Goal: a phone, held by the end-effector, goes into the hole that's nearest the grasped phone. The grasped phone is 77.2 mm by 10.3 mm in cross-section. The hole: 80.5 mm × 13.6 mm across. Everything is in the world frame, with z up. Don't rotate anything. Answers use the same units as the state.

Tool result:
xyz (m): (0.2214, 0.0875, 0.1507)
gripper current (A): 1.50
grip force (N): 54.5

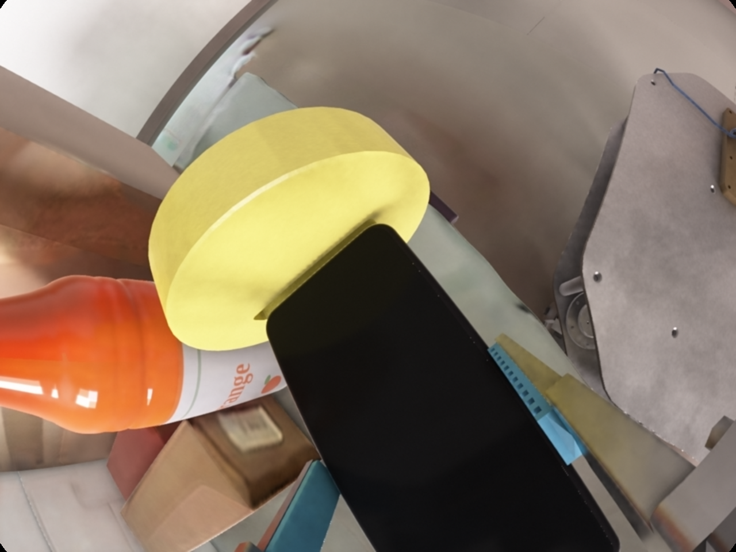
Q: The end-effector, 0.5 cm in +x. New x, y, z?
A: (0.2264, 0.0875, 0.1507)
